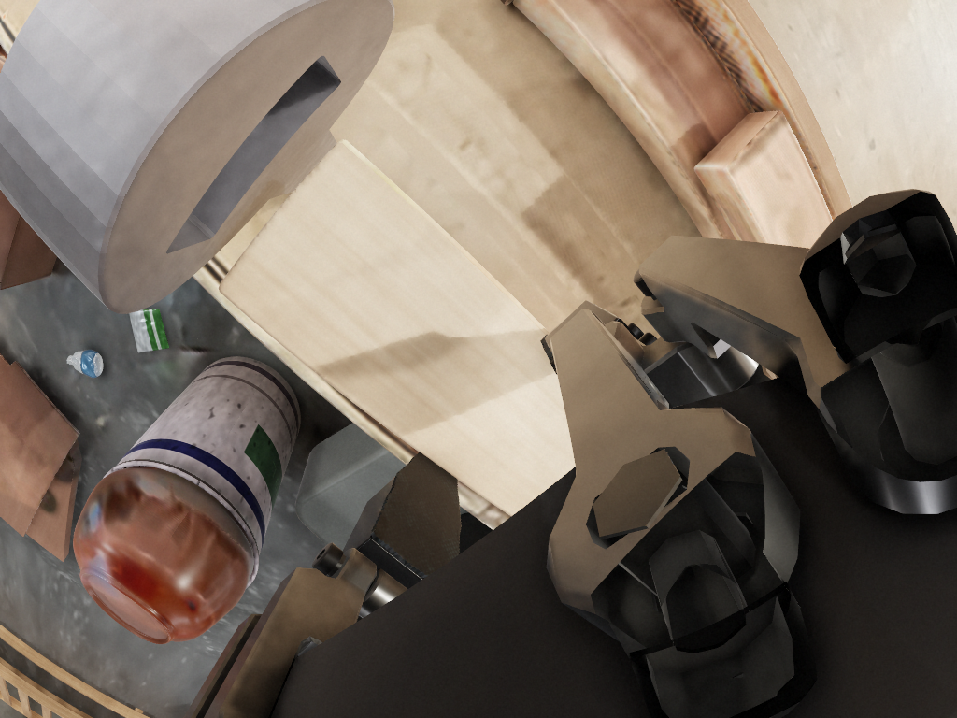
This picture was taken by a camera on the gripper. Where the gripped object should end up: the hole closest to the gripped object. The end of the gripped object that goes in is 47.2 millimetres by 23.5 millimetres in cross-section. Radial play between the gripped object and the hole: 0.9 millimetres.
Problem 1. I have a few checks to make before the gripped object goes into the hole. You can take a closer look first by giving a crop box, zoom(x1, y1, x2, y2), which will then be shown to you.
zoom(50, 0, 630, 580)
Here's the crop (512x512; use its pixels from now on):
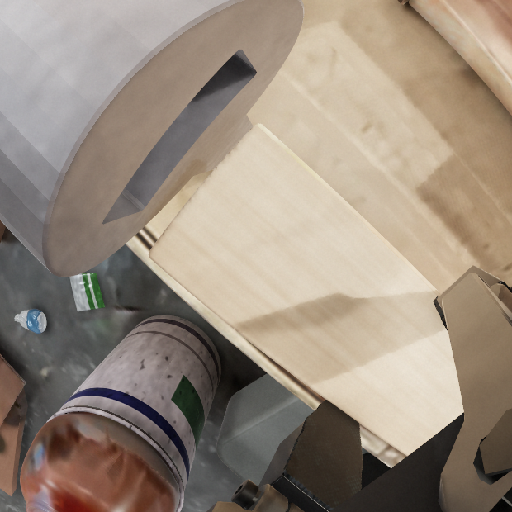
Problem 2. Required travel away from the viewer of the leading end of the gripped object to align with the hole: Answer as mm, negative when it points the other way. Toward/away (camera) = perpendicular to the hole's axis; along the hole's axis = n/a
-22.0
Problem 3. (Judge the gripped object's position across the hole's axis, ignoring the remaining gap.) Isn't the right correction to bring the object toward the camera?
Yes
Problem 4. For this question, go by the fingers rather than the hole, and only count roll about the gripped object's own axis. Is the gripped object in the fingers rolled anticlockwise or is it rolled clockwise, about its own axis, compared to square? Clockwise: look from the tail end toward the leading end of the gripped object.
Clockwise
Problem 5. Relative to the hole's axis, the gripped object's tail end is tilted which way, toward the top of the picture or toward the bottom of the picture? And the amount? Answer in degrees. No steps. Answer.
0.0 degrees
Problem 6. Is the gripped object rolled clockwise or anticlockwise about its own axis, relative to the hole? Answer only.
Clockwise
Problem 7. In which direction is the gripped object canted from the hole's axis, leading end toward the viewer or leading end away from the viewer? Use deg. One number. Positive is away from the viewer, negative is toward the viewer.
0.7
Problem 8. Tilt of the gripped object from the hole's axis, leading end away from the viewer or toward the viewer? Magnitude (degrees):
Away, 0.7 degrees
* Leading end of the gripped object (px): (206, 188)
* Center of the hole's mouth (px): (180, 139)
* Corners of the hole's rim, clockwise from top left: (240, 47), (257, 73), (143, 210), (100, 225)
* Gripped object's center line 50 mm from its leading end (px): (330, 297)
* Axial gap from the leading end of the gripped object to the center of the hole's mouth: 9.8 mm
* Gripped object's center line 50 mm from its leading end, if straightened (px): (329, 296)
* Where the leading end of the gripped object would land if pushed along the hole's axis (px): (182, 168)
